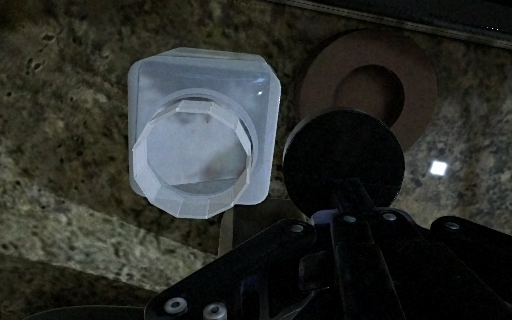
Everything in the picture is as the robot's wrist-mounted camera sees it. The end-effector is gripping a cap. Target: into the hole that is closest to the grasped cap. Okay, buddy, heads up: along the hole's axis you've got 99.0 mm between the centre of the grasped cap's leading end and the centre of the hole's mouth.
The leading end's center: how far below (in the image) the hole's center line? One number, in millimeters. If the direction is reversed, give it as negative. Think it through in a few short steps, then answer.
Leading end at (336, 160), hole at (368, 102)
Gap along the axis ≈ 99.0 mm
Pushed straight in, it lands at (305, 116)
Its miss has a component of 13.8 px toward the bottom of the picture
Scale that way ≈ 1.3 px/mm
Offset = 13.8 / 1.3 = 10.6 mm
=> 10.6
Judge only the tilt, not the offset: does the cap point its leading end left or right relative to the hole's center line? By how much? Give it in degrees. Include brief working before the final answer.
Leading end at (336, 160)
20 mm back along its center line: (342, 170)
If it were straight, that would be at (347, 175)
The difference has a component of 4.8 px left
At about 2.17 px/mm, that's 4.8 / 2.17 = 2.2 mm
Its rear end leans asin(2.2 / 20) = 6° that way, so its leading end points right
=> 6° right
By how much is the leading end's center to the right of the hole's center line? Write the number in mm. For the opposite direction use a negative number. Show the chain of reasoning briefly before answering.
Leading end at (336, 160), hole at (368, 102)
Gap along the axis ≈ 99.0 mm
Pushed straight in, it lands at (305, 116)
Its miss has a component of 61.6 px left
Scale that way ≈ 1.3 px/mm
Offset = 61.6 / 1.3 = 47.4 mm
=> -47.4
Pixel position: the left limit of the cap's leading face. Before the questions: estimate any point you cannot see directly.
(282, 159)
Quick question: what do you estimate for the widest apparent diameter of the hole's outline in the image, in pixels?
77
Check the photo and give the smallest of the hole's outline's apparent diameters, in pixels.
69
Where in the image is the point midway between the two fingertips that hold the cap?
(342, 198)
